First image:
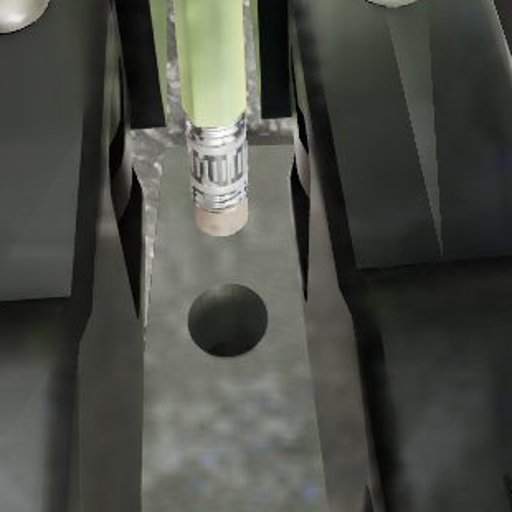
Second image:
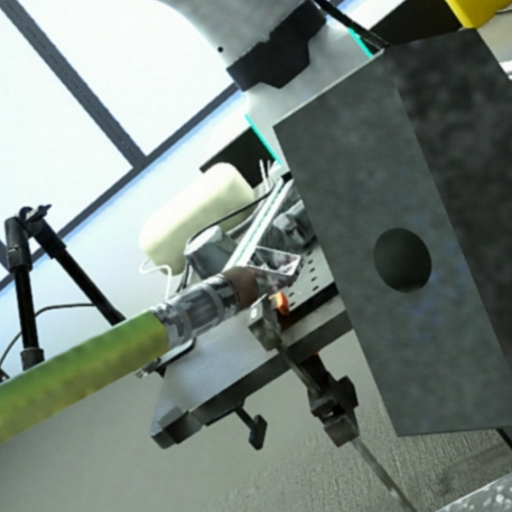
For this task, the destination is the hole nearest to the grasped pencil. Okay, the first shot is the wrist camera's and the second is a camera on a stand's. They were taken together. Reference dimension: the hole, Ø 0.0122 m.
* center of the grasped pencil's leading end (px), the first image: [221, 217]
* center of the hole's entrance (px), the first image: [227, 319]
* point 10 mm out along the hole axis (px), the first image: [224, 281]
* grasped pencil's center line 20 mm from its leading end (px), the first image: [214, 102]
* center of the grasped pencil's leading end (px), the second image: [245, 284]
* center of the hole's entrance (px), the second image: [401, 260]
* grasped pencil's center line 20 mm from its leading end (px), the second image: [149, 334]
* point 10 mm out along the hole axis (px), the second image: [365, 276]
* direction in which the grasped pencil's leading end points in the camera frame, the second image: [0.78, -0.40, 0.48]
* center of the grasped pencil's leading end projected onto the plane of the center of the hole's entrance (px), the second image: [383, 227]
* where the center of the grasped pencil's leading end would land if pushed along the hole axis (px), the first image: [232, 361]
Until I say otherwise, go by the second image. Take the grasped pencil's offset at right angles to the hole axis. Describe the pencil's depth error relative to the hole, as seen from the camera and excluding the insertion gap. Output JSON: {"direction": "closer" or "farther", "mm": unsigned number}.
{"direction": "farther", "mm": 1}
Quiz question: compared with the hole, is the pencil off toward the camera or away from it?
Away from it
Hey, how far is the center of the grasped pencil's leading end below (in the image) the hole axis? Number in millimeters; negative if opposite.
-7
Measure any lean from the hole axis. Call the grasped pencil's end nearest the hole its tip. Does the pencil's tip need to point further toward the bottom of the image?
Yes
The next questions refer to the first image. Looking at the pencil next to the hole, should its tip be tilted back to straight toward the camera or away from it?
Its tip should be tilted back away from the camera.
